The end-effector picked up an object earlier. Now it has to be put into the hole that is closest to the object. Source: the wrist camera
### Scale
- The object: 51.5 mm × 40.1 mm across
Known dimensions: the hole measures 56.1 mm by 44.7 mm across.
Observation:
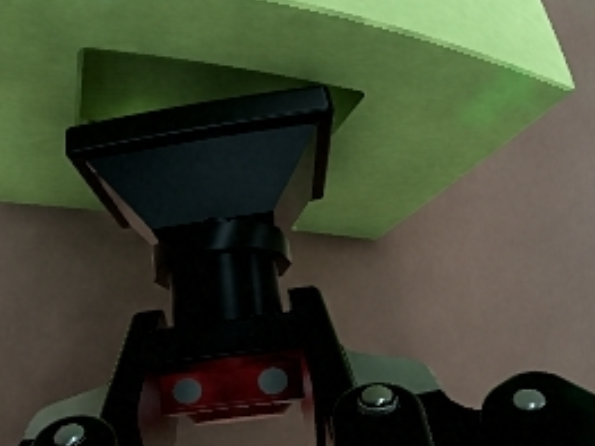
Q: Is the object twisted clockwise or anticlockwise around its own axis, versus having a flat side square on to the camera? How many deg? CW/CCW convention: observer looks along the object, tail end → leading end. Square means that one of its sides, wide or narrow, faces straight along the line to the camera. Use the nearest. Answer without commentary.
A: Anticlockwise, 4 degrees
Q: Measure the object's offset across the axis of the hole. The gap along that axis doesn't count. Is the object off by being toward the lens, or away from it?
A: Away from the lens, 2.9 mm.
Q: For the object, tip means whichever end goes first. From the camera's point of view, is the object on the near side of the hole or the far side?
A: The far side.
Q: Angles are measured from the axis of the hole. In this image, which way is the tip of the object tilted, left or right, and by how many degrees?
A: Left, 7 degrees
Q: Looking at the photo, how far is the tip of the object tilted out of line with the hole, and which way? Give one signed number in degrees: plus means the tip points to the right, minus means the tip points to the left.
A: -7°
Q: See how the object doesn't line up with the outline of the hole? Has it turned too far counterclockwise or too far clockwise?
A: counterclockwise
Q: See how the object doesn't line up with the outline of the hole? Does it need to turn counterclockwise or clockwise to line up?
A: clockwise
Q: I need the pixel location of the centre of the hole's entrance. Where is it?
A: x=204, y=128
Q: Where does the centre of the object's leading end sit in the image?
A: x=207, y=151
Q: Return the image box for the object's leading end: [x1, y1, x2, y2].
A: [63, 80, 328, 205]
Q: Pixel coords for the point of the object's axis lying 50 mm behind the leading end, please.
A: x=234, y=382
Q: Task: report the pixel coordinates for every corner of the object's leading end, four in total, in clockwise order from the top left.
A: x=63, y=125, x=328, y=80, x=319, y=175, x=118, y=205
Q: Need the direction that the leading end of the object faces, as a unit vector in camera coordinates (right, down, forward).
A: [-0.10, -0.94, 0.32]
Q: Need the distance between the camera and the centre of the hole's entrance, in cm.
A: 12.2 cm
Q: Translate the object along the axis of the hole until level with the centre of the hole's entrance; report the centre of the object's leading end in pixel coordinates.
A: x=207, y=135
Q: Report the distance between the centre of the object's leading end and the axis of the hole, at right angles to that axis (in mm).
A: 3.0 mm
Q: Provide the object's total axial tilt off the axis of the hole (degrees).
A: 7 degrees
